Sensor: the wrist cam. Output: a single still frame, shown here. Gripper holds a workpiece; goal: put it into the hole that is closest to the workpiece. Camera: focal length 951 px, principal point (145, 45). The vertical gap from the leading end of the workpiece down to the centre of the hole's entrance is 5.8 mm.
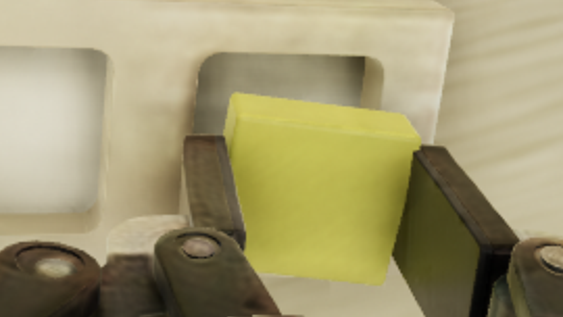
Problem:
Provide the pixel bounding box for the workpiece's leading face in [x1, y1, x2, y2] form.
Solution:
[202, 89, 405, 256]
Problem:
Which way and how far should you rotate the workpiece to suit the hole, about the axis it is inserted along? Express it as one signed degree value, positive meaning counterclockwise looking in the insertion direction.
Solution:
+3.7°
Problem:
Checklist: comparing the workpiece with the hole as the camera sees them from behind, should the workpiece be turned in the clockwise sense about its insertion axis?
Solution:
No
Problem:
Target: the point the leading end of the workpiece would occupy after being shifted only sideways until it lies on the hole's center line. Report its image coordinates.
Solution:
(293, 158)
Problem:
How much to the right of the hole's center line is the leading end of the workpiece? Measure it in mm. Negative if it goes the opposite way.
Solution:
+1.8
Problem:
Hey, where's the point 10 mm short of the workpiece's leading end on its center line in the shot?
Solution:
(312, 202)
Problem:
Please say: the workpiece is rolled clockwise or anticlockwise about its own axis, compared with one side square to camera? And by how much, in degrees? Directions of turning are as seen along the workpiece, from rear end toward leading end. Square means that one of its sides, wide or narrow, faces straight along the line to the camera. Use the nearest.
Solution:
Clockwise, 31.0°
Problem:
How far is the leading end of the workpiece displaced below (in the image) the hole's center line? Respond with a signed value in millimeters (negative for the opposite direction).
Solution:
+3.4
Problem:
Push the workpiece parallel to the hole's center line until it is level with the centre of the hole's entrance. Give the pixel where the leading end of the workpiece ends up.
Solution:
(292, 163)
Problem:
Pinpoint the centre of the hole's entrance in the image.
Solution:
(284, 146)
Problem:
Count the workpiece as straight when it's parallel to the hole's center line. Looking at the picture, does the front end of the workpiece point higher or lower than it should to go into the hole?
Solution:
higher
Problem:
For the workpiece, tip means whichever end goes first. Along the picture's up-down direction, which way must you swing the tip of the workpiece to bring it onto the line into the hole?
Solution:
Downward
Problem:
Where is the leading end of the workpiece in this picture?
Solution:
(302, 175)
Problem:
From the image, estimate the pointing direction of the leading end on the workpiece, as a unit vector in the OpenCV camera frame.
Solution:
[-0.03, -0.32, 0.95]
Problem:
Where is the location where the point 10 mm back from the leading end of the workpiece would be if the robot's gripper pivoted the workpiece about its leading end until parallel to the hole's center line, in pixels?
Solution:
(320, 199)
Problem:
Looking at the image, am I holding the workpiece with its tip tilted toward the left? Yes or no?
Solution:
No
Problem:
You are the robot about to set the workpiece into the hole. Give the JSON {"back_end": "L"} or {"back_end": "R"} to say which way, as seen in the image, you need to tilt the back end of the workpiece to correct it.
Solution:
{"back_end": "R"}
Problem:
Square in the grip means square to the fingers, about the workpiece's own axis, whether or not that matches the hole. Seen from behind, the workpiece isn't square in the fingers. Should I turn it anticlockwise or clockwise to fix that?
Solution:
anticlockwise
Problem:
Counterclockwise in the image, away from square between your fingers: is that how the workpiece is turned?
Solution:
No
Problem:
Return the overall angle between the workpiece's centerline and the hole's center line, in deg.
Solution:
7.9°
